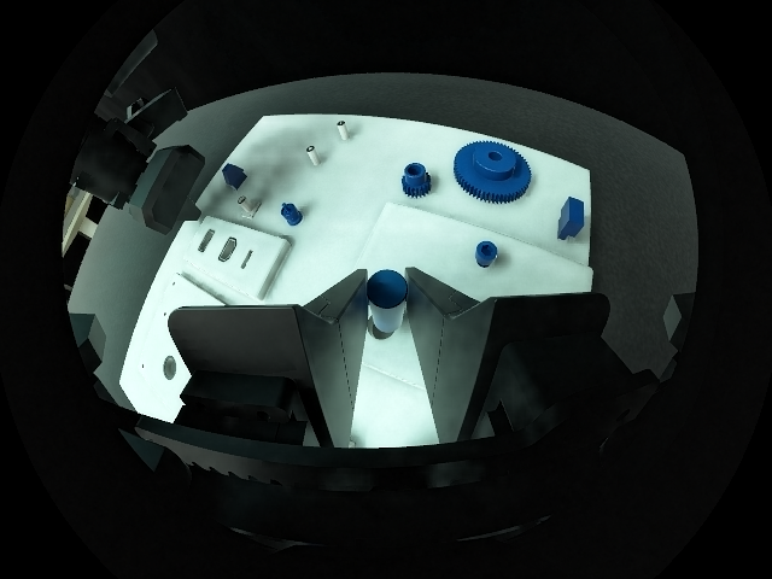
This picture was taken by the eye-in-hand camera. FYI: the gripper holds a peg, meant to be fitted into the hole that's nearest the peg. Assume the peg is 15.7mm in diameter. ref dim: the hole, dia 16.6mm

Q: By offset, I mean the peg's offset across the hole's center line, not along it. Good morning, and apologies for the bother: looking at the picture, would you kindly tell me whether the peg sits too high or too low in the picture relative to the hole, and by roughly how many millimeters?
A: Too high, by 1.8 mm
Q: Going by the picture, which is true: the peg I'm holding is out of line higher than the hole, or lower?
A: higher
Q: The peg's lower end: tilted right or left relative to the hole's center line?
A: Left
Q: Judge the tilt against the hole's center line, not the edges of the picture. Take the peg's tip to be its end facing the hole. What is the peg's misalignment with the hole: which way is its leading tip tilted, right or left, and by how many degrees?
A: Left, 9 degrees
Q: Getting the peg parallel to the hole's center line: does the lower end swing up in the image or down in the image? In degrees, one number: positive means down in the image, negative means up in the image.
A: 0
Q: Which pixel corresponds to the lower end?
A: (387, 318)
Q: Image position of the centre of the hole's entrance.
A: (381, 325)
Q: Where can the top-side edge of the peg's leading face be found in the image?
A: (387, 304)
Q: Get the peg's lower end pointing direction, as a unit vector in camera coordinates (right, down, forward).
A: [0.01, 0.33, 0.94]
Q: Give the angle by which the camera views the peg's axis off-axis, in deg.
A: 13°
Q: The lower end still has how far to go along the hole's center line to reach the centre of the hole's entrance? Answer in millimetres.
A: Unclear at this size: probably 0 to 15 mm. A closer look would settle it.
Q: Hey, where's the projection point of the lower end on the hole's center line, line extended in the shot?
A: (378, 322)
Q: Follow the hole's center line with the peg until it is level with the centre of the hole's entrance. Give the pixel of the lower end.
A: (390, 321)
